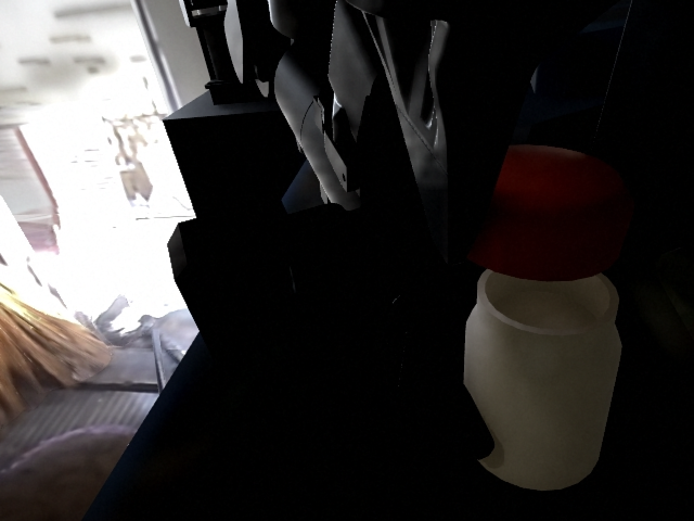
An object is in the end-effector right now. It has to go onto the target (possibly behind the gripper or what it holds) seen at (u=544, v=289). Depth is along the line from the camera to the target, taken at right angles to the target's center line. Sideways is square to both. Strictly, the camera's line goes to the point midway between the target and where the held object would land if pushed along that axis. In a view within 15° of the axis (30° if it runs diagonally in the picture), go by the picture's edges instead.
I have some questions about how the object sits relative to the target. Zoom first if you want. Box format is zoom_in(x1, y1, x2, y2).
zoom_in(340, 150, 650, 460)
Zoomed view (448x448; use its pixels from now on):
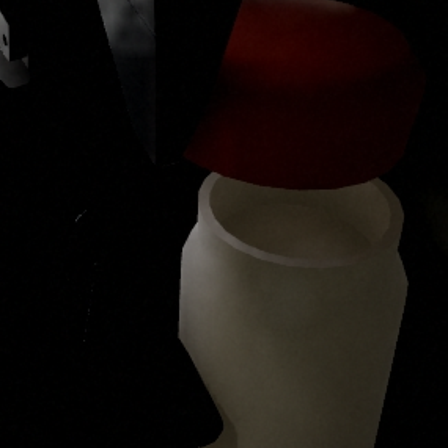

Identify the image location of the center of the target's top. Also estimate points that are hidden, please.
[296, 202]

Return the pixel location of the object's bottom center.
[271, 119]

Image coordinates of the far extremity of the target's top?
[299, 150]

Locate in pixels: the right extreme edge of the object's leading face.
[404, 139]

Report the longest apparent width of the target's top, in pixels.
207

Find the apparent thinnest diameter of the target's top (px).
115

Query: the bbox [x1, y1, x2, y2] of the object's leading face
[150, 66, 404, 190]

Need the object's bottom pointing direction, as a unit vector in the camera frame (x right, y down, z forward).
[0.03, 0.83, 0.56]

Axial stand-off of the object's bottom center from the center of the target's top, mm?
14 mm

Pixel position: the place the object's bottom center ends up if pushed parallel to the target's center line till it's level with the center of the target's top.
[266, 182]

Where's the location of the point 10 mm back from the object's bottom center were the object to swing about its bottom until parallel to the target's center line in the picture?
[276, 68]

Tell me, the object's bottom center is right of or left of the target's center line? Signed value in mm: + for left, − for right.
5

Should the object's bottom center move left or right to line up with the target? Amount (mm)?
5 mm right

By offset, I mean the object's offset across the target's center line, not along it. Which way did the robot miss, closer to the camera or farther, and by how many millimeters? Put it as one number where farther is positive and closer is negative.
+5 mm
